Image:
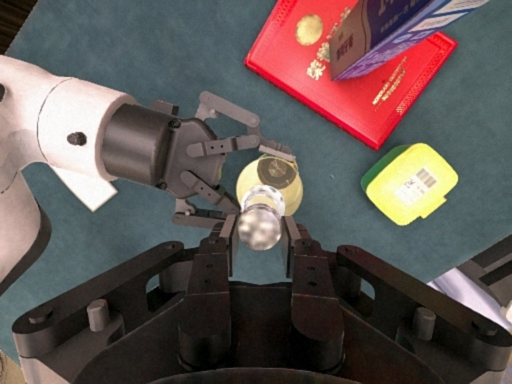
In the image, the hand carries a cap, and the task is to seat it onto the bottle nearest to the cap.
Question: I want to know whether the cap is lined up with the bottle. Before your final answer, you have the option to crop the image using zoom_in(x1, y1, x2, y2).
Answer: zoom_in(210, 170, 310, 270)
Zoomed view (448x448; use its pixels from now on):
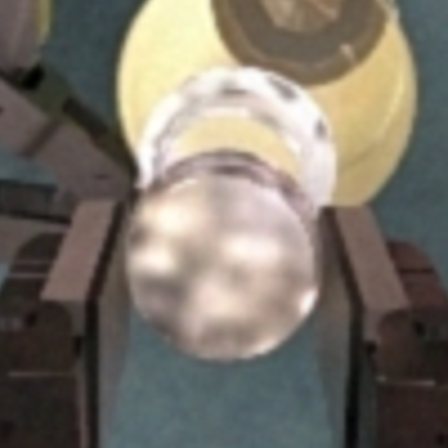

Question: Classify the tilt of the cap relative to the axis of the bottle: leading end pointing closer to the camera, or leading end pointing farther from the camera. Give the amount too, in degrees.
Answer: Farther, 9°

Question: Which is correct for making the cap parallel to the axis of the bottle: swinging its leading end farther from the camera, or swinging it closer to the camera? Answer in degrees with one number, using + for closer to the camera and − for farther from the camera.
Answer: +9

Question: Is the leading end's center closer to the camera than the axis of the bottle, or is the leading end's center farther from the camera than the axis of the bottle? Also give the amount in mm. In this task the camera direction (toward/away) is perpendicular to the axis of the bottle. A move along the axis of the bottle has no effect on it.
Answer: Farther, 5.5 mm

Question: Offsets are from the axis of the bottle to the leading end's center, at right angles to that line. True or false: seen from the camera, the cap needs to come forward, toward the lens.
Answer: True

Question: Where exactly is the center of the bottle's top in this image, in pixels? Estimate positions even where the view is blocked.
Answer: (229, 185)

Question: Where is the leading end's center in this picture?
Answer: (224, 243)

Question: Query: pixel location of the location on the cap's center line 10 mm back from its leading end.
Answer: (223, 261)

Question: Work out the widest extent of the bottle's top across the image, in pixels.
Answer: 162 px

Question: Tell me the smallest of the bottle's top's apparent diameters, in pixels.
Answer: 153 px

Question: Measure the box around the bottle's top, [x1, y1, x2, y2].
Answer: [150, 106, 311, 261]

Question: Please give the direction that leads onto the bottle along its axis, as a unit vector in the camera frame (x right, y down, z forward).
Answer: [0.13, -0.23, 0.96]

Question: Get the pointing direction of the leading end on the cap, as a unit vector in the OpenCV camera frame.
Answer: [0.02, -0.11, 0.99]

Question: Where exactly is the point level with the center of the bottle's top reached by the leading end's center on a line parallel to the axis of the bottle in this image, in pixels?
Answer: (230, 221)
